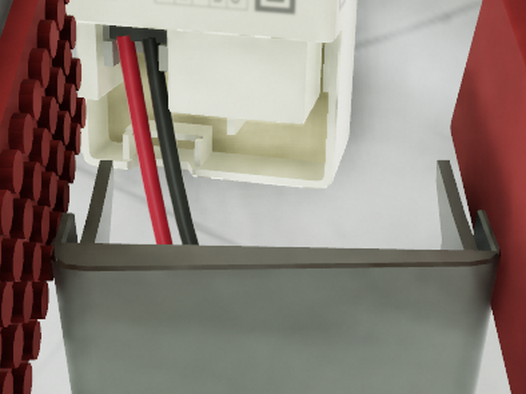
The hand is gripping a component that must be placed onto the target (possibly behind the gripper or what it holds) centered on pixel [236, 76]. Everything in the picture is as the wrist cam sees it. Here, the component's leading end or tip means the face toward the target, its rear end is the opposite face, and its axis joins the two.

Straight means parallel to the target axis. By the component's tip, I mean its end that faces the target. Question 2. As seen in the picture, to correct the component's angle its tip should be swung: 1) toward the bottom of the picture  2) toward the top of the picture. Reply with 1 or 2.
1
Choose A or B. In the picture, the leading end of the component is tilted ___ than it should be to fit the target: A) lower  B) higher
B
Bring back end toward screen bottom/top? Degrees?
Toward screen top, 12.1°
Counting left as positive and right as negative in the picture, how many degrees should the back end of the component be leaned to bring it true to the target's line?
12.2°
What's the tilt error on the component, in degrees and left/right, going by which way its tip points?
12.2° left
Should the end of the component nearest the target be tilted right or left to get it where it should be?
right
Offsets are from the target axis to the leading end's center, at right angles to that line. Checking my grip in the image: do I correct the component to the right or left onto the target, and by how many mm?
Left, 12 mm
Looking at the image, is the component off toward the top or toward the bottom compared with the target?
It's off toward the bottom of the image.
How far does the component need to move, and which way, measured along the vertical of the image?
10 mm toward the top
